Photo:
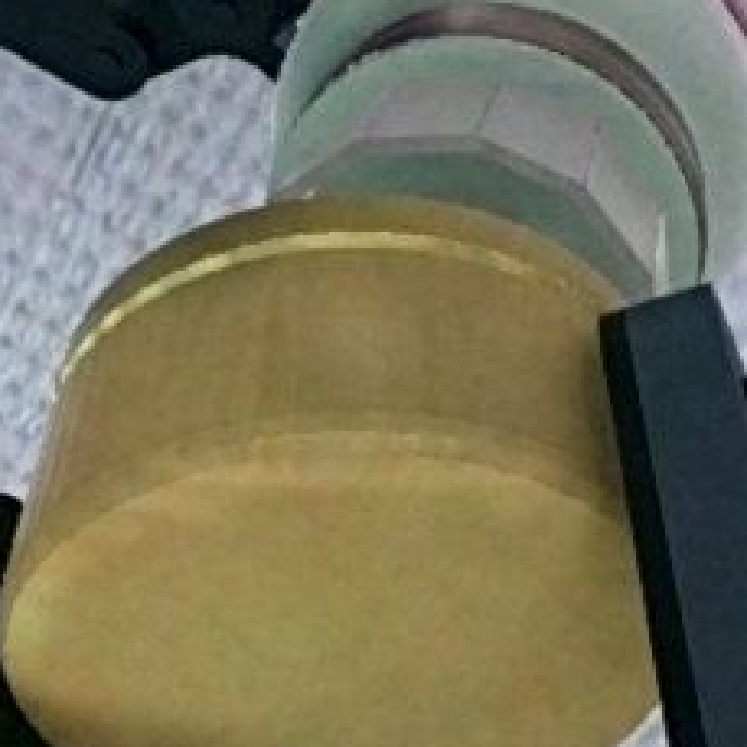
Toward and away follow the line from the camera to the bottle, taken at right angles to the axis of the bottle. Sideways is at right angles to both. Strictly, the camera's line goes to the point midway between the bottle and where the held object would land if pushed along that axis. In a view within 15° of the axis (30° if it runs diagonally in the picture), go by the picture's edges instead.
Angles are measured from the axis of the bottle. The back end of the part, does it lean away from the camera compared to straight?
Yes

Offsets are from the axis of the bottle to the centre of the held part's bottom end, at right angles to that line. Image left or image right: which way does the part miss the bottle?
Image left

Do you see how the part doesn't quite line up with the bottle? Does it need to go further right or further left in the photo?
It needs to go further right.

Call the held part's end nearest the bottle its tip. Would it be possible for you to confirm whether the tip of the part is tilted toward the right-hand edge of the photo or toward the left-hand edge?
It is tilted toward the left-hand edge.

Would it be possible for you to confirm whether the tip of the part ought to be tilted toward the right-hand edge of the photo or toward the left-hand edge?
It ought to be tilted toward the right-hand edge.

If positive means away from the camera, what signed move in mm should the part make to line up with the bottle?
+0.7 mm

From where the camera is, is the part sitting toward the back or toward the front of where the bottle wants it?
front
